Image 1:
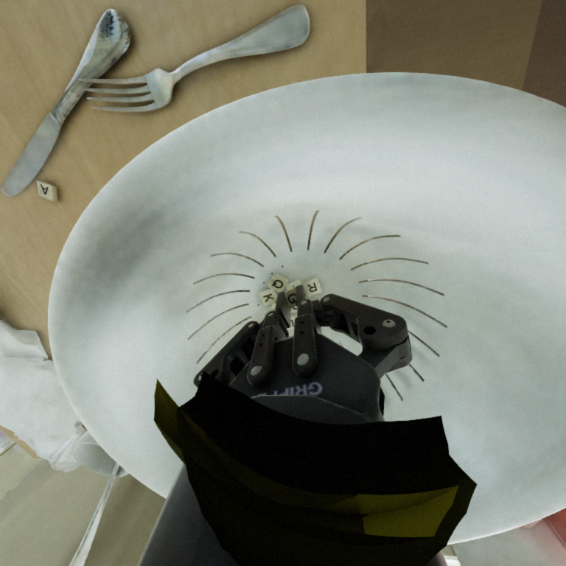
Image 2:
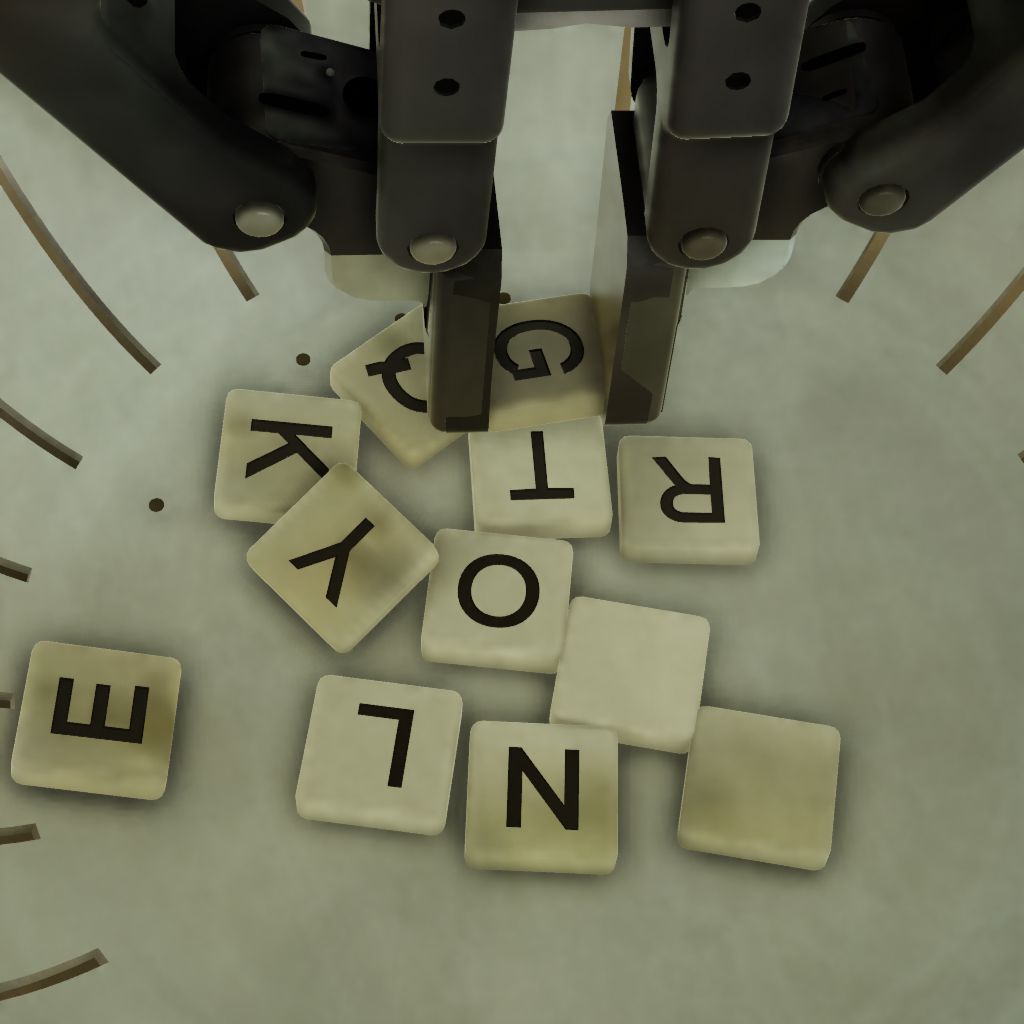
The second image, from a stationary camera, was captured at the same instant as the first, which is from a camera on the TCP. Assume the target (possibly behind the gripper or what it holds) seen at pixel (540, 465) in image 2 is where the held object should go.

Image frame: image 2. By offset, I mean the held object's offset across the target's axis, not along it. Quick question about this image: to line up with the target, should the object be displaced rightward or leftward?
It should be displaced rightward.

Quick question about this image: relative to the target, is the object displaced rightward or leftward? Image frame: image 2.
It's displaced leftward.

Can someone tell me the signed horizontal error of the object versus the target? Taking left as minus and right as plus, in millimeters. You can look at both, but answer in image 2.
-1.5 mm

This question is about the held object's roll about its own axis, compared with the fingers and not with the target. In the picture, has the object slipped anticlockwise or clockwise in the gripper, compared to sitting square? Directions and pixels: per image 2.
anticlockwise

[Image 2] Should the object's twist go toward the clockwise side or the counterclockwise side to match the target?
clockwise

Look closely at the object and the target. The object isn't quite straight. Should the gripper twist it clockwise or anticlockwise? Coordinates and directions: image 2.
clockwise

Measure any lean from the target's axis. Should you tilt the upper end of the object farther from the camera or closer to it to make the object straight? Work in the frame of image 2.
closer
